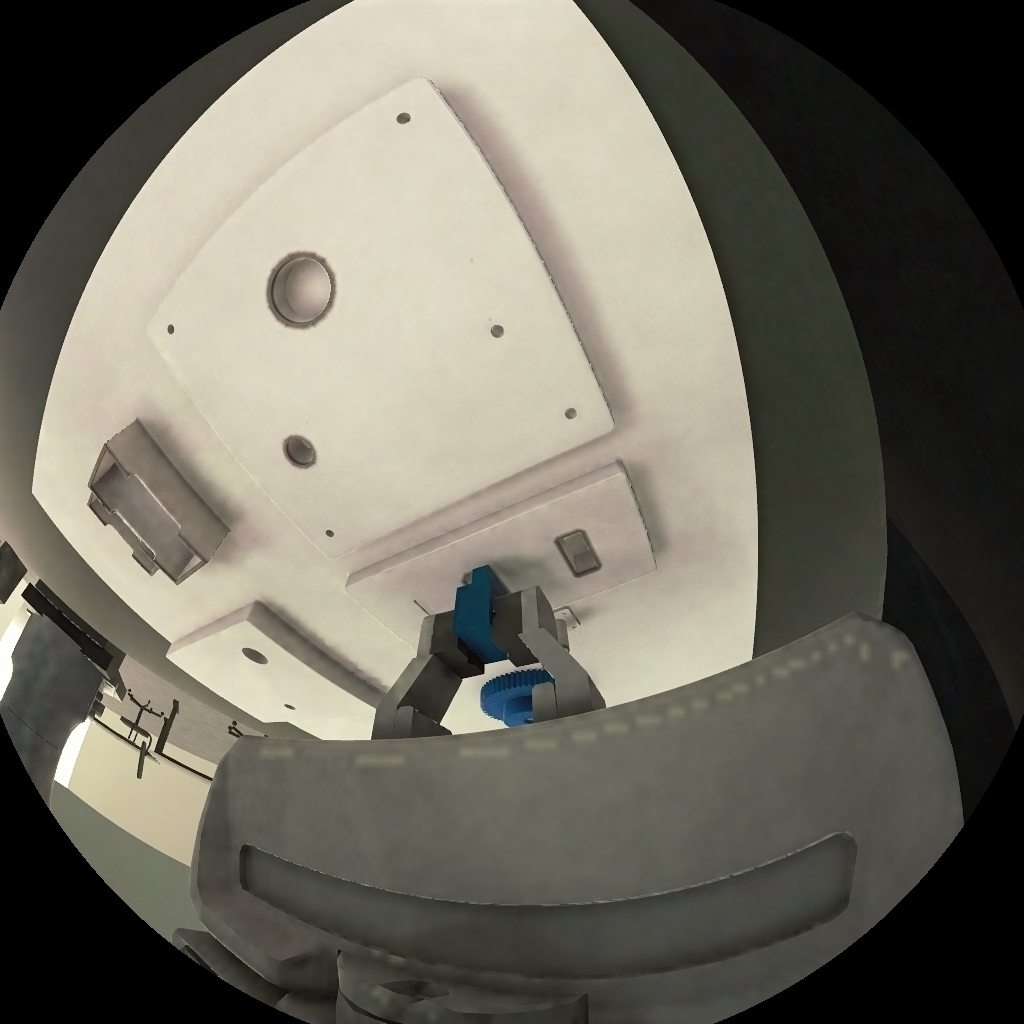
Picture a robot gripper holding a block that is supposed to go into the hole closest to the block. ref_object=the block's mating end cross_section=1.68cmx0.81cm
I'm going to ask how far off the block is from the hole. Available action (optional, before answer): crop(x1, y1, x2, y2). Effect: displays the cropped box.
crop(370, 460, 580, 670)
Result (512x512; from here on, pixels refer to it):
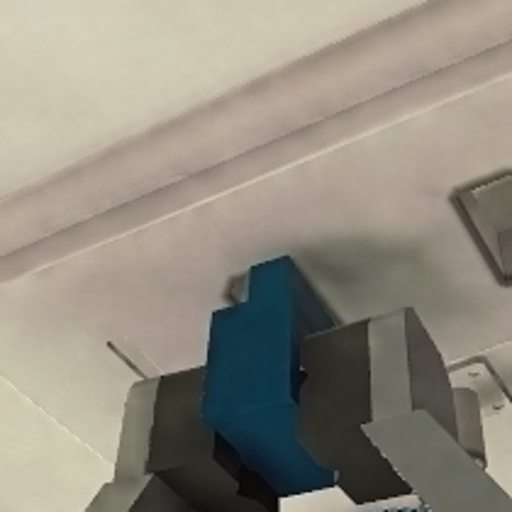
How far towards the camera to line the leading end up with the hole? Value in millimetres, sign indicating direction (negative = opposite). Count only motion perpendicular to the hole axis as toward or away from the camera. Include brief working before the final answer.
Leading end at [288, 299], hole at [285, 314]
Gap along the axis ≈ 6.5 mm
Pushed straight in, it lands at [289, 267]
Its miss has a component of 47.1 px closer to the camera
Scale that way ≈ 4.42 px/mm
Offset = 47.1 / 4.42 = 10.7 mm
So: -10.7
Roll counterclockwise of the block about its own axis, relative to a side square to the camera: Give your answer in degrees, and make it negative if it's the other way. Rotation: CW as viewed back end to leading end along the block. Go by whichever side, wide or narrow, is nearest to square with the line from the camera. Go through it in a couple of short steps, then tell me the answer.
Across its leading end, its midline runs from [264, 306] to [314, 292]
Square to the camera, that would run from [261, 298] to [316, 300]
So it's rolled about 28° counterclockwise
So: 28
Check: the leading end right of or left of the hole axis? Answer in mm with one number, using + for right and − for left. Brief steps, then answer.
Leading end at [288, 299], hole at [285, 314]
Gap along the axis ≈ 6.5 mm
Pushed straight in, it lands at [289, 267]
Its miss has a component of 2.6 px right
Scale that way ≈ 6.58 px/mm
Offset = 2.6 / 6.58 = 0.4 mm
So: 0.4
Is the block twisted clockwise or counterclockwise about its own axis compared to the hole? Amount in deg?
4° clockwise
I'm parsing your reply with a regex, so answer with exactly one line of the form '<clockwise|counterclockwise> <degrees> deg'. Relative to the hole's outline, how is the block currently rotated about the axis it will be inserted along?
clockwise 4 deg
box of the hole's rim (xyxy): [230, 265, 345, 353]
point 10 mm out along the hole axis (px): [285, 364]
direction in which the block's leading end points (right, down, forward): [-0.01, -0.61, 0.80]
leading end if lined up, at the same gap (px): [285, 346]
